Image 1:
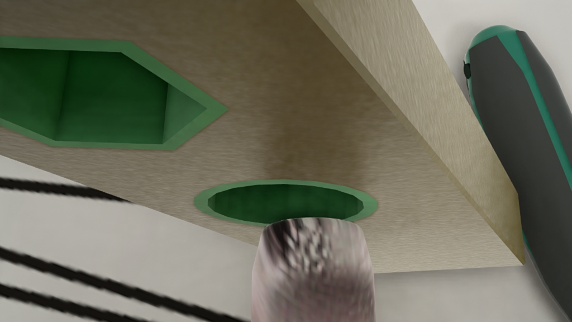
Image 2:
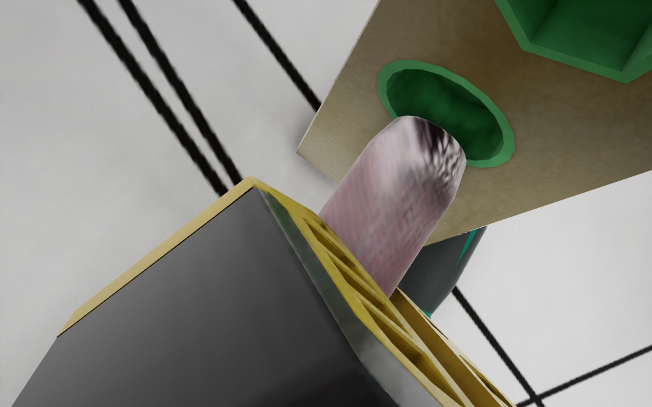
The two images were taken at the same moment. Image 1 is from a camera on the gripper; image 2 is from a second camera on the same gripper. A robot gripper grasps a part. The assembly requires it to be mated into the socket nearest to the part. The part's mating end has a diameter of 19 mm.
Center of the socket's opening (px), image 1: (285, 206)
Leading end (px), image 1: (312, 221)
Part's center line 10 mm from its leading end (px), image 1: (312, 283)
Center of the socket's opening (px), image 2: (442, 117)
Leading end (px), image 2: (433, 137)
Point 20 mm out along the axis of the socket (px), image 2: (383, 202)
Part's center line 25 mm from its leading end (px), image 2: (362, 241)
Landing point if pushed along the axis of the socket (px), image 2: (436, 133)
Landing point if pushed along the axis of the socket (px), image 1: (312, 214)
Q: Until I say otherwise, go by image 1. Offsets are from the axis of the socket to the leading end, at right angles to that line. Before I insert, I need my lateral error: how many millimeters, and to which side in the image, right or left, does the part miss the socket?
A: 4 mm, right
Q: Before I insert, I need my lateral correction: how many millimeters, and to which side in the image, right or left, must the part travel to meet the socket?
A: 4 mm, left
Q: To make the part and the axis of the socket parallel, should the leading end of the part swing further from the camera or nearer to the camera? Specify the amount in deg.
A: Further, 1.2 degrees
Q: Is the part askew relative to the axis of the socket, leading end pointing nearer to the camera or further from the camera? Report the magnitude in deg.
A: Nearer, 1.2 degrees
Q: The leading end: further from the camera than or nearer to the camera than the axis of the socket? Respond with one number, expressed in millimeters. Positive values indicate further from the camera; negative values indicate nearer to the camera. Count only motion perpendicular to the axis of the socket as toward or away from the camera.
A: 5
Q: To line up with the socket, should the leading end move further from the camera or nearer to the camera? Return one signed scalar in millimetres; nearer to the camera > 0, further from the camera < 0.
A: 5
